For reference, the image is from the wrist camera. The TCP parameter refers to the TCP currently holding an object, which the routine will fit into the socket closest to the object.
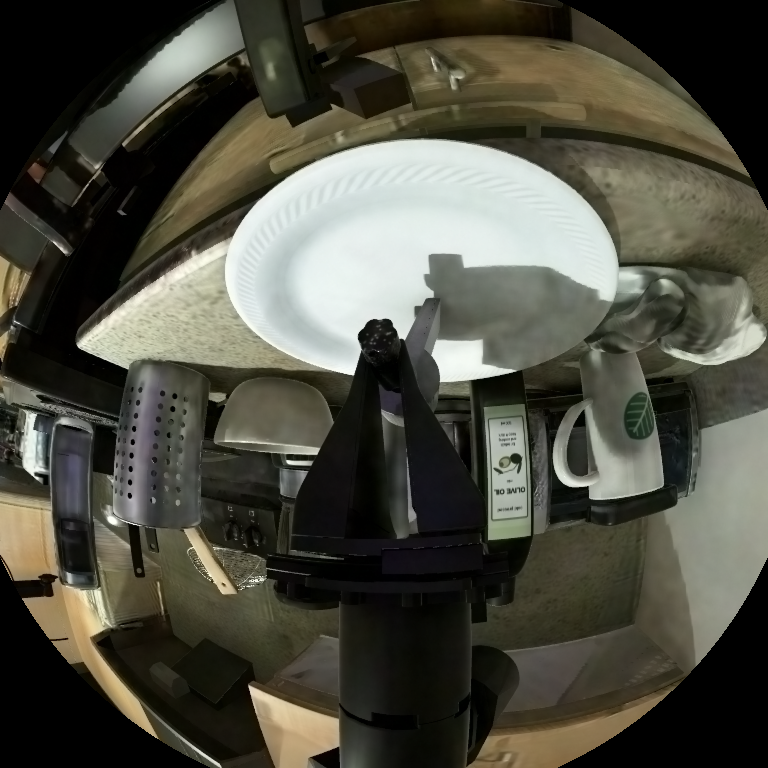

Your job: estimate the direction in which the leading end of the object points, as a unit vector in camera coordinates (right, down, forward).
[0.18, 0.39, 0.90]

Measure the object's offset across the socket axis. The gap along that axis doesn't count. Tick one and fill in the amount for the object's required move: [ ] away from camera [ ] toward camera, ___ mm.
Away from camera, 2 mm

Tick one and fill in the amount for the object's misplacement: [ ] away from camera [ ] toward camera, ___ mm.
Toward camera, 2 mm

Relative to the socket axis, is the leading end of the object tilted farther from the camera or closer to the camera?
Closer

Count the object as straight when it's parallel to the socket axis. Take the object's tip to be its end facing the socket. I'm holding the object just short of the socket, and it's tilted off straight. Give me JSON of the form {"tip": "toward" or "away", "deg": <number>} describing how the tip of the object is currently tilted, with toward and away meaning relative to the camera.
{"tip": "toward", "deg": 6}

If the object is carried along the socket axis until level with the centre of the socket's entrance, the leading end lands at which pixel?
(394, 382)

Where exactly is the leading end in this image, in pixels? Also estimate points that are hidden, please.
(392, 376)

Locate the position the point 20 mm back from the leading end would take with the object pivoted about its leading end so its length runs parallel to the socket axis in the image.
(386, 361)

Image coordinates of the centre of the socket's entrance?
(401, 377)

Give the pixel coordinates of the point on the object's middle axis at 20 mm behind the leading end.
(385, 356)

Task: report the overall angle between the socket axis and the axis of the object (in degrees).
6
